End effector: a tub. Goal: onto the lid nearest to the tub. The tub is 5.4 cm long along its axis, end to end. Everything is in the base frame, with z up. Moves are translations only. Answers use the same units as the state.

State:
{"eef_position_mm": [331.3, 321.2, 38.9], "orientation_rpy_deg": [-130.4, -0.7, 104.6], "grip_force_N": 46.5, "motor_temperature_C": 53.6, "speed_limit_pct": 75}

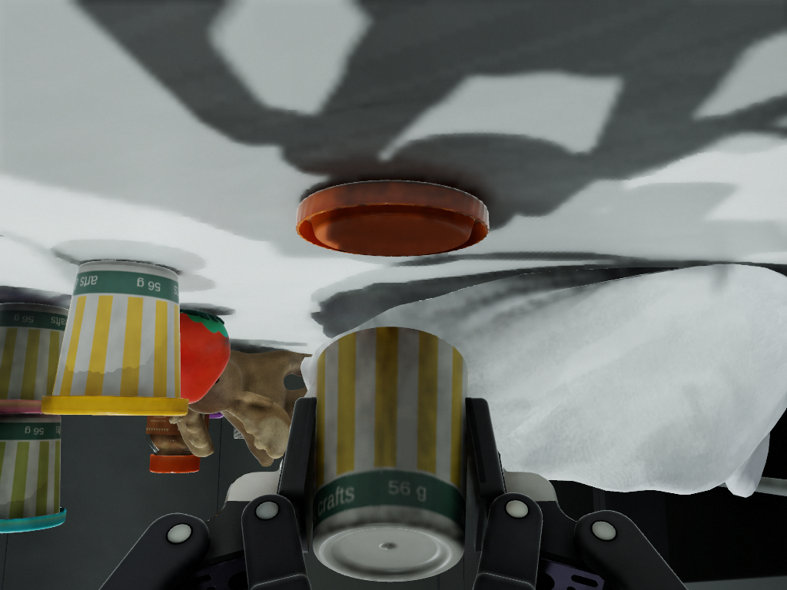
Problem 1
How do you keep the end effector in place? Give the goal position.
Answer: [331.3, 321.2, 38.9]
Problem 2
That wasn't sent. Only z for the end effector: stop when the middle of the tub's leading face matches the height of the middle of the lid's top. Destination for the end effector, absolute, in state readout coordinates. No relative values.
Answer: [331.3, 321.2, 3.5]
